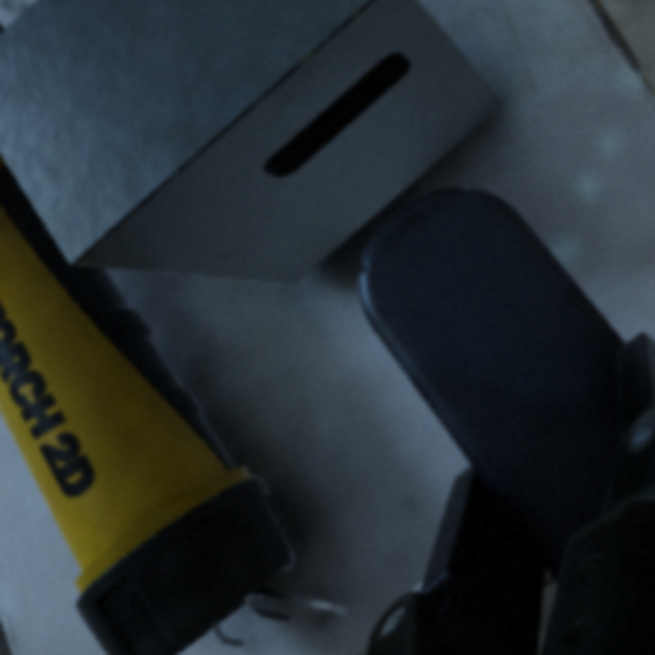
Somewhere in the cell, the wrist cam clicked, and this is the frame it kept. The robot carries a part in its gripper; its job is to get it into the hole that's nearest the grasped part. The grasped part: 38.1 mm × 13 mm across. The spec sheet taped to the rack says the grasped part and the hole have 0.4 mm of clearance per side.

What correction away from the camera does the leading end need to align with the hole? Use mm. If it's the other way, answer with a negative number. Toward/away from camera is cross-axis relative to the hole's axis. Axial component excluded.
-3.8

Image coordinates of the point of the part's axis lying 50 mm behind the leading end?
[550, 406]

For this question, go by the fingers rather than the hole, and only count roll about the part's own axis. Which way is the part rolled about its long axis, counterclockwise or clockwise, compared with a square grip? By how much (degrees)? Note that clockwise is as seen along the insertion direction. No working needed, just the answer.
Clockwise, 18°

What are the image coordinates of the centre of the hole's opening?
[338, 116]

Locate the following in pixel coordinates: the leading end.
[401, 213]

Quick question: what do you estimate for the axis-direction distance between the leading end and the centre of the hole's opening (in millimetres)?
25.0 mm

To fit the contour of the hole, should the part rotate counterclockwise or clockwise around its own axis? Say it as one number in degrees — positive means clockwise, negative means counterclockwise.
-9

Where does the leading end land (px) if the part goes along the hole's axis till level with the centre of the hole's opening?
[335, 128]

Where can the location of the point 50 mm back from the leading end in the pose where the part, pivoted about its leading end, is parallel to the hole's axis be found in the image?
[551, 405]
